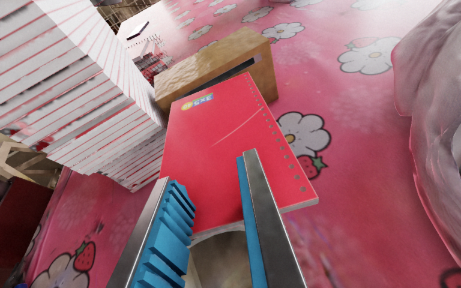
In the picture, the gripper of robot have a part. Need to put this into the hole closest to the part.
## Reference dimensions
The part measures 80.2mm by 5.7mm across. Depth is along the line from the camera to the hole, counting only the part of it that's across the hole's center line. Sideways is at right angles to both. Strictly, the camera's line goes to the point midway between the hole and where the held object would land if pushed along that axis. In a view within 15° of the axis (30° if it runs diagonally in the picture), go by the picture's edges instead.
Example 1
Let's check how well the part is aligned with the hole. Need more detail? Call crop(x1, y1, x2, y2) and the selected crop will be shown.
crop(110, 0, 370, 260)
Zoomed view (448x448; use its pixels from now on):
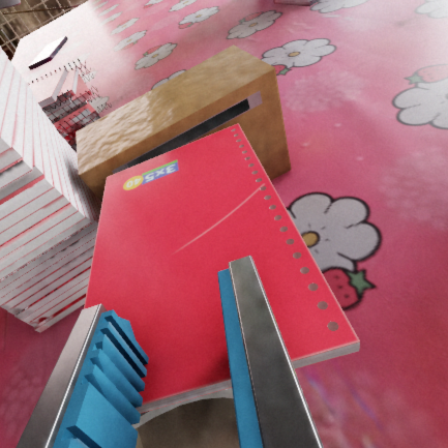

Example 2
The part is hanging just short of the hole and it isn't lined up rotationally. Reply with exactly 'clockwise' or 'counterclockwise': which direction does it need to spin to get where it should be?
counterclockwise

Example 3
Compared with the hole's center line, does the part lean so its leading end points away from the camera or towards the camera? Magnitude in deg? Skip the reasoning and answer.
away, 5°

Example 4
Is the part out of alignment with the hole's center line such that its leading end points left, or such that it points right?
right

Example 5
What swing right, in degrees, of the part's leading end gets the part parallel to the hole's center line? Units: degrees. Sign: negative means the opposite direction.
-9

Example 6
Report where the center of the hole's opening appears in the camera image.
[187, 136]

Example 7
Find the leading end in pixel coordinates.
[172, 155]

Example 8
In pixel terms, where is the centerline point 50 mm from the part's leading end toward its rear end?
[179, 208]

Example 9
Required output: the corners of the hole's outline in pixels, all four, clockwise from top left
[124, 165], [247, 98], [250, 108], [130, 173]

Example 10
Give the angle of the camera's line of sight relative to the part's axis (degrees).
27°

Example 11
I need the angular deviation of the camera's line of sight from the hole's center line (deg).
28°

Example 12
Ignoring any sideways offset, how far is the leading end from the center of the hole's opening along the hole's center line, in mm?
11 mm

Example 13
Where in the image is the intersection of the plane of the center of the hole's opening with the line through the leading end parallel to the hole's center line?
[168, 147]
